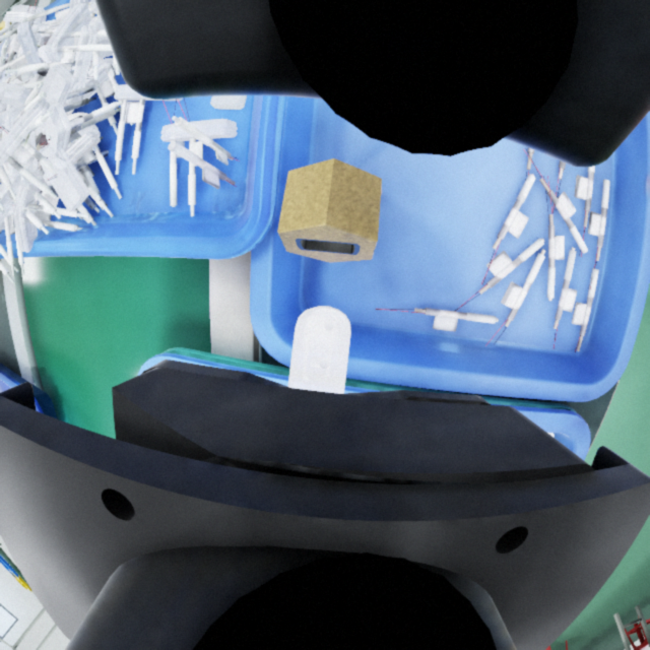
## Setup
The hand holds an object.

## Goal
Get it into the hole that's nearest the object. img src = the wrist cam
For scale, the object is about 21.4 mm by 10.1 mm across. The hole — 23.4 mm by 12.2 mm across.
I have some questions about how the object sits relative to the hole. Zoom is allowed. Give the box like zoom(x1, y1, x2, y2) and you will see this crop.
zoom(160, 190, 430, 460)
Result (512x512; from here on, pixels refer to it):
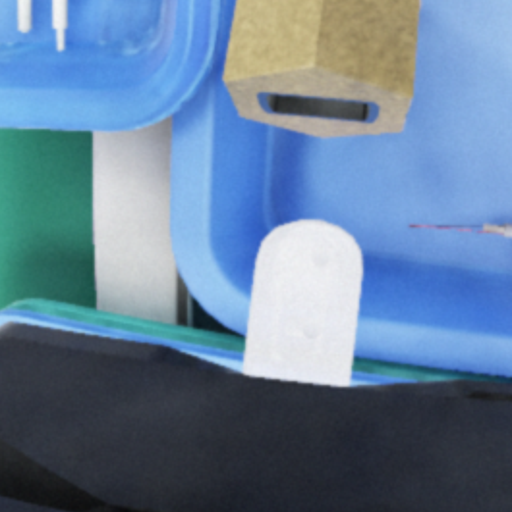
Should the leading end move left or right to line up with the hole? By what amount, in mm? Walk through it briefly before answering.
Leading end at (314, 222), hole at (318, 107)
Gap along the axis ≈ 28.0 mm
Pushed straight in, it lands at (328, 96)
Its miss has a component of 9.0 px right
Scale that way ≈ 4.48 px/mm
Offset = 9.0 / 4.48 = 2.0 mm
Final answer: left, 2.0 mm
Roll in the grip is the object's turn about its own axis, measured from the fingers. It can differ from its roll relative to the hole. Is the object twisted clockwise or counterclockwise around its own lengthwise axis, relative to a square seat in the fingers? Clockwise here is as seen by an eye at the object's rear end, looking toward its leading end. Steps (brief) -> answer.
Across its leading end, its midline runs from (287, 217) to (340, 226)
Square in the fingers, that would run from (285, 218) to (343, 225)
So it's rolled about 23° clockwise
Final answer: clockwise
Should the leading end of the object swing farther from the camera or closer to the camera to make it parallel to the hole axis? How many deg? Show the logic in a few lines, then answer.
If it were straight, the object would be seen about 81° from end-on
It's seen about 81° from end-on
Its rear end leans 81 - 81 = 0°
Final answer: 0 degrees
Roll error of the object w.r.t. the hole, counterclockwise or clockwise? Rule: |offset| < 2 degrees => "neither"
clockwise
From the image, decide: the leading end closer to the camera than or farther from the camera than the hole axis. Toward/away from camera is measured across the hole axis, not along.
closer
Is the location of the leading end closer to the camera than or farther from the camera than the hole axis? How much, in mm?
closer, 7.9 mm
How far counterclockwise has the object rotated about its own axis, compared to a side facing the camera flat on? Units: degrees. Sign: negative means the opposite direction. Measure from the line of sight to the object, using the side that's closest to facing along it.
-24
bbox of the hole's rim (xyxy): [265, 94, 370, 121]
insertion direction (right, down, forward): [0.11, -0.99, 0.11]
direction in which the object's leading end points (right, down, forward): [0.11, -0.99, 0.10]
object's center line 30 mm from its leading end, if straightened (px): (297, 366)
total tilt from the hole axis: 0 degrees
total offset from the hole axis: 8.1 mm
